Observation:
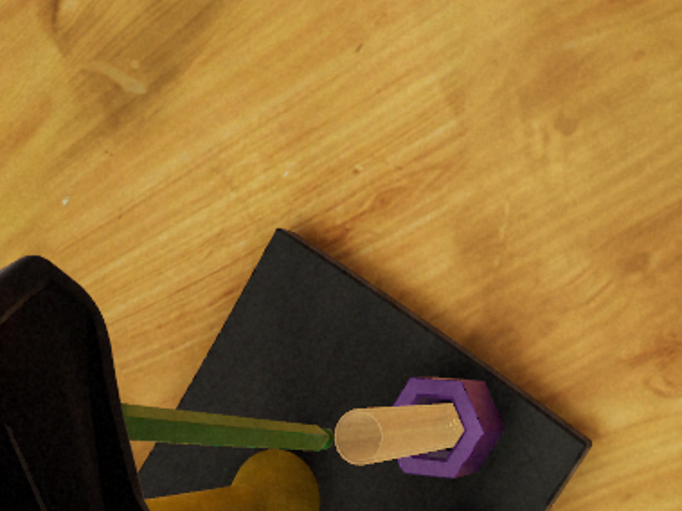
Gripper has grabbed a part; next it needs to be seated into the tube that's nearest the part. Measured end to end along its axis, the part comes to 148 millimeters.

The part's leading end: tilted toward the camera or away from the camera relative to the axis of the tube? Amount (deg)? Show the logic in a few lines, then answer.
If it were straight, the part would be seen about 24° from end-on
It's seen about 20° from end-on
Its back end leans 24 - 20 = 4° toward the camera, so its leading end points away from the camera
So: away, 4°

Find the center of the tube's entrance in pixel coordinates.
(359, 436)

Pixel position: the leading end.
(327, 438)

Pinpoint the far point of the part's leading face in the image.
(317, 439)

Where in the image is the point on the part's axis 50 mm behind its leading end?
(230, 430)

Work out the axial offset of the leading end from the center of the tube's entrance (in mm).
14.5 mm

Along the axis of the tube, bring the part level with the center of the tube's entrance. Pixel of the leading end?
(352, 435)

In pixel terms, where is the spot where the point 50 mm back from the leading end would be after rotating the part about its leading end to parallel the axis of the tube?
(210, 451)
